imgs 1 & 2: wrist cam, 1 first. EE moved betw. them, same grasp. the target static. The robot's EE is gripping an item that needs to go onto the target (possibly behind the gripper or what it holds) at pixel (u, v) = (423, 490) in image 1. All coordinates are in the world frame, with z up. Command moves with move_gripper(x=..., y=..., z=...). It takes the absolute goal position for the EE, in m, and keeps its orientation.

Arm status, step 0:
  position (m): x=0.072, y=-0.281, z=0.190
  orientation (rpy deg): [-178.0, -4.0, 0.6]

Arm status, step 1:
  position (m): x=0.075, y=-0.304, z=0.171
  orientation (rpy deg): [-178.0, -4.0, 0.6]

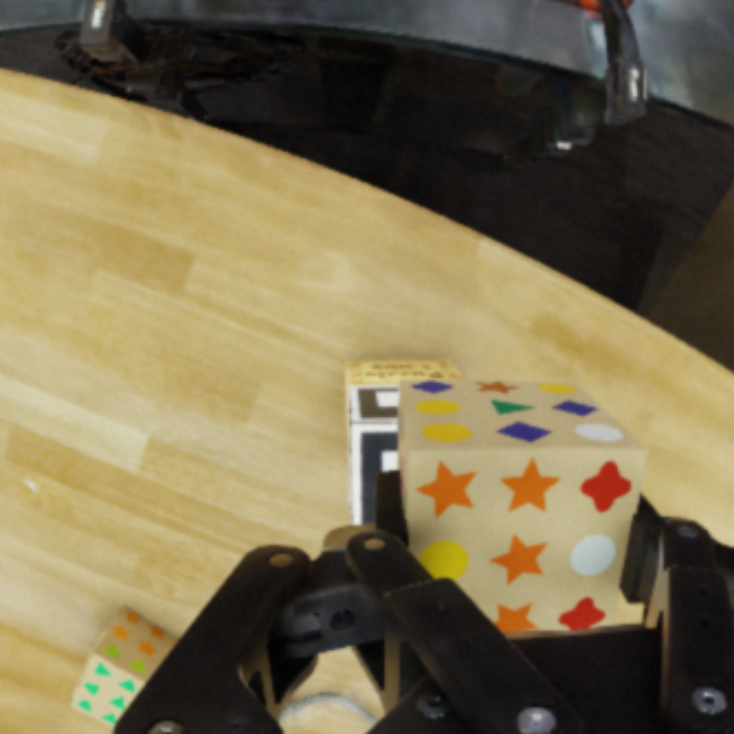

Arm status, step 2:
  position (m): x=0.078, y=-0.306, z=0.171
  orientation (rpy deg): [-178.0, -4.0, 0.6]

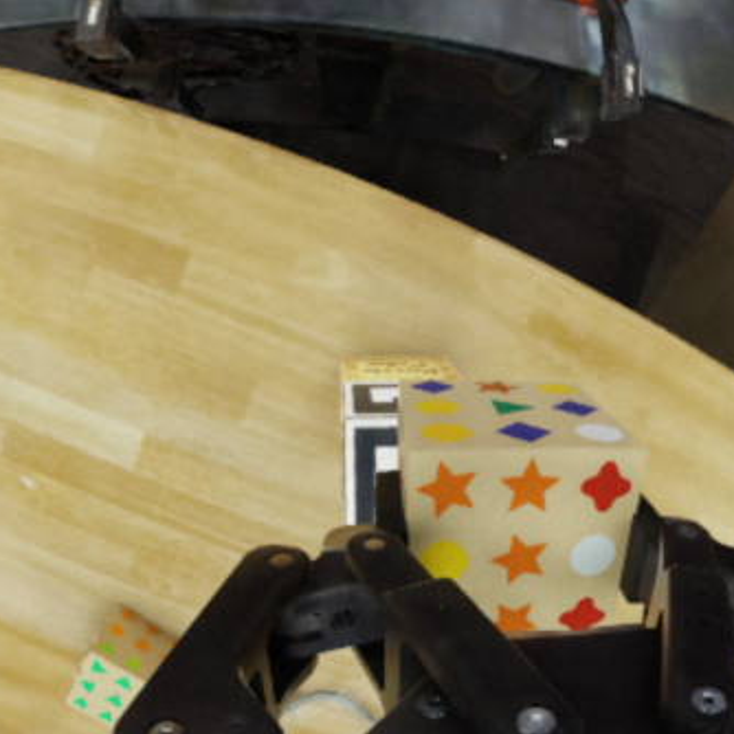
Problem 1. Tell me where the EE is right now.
x=0.078, y=-0.306, z=0.171
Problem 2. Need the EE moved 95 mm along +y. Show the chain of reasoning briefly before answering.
Now at x=0.078, y=-0.306, z=0.171
Move by x=0.000, y=0.095, z=0.000
x: 0.078 + 0.000 = 0.078
y: -0.306 + 0.095 = -0.211
z: 0.171 + 0.000 = 0.171
=> move_gripper(x=0.078, y=-0.211, z=0.171)
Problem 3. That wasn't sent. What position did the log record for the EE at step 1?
x=0.075, y=-0.304, z=0.171
